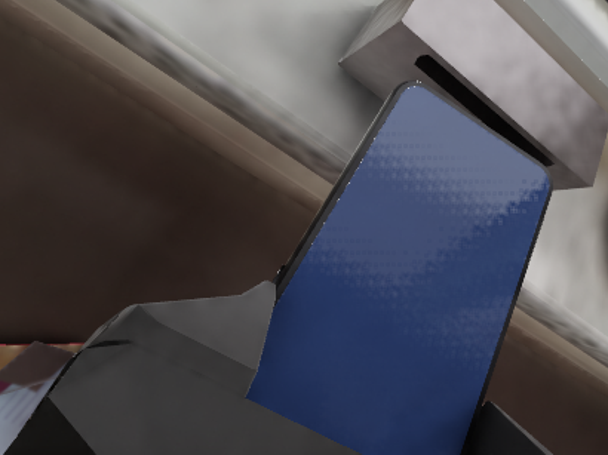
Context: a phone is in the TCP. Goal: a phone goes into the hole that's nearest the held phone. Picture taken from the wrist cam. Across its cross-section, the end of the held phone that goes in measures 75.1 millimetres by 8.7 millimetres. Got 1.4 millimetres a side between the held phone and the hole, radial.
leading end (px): (482, 126)
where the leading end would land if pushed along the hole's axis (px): (490, 108)
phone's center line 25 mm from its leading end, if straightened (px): (458, 180)
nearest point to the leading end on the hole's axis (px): (479, 134)
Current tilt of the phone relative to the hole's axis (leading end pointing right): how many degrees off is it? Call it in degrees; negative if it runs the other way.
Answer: 1
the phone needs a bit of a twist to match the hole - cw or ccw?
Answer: cw
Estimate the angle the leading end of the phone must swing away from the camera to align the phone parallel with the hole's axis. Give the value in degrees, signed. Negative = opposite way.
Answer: -1
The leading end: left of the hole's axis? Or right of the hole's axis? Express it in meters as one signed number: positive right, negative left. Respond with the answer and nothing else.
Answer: 0.0001
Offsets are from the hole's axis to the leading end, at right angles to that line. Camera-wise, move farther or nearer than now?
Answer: Farther
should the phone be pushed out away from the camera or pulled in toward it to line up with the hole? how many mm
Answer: pushed out away from the camera, 6.9 mm
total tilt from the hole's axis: 1 degree
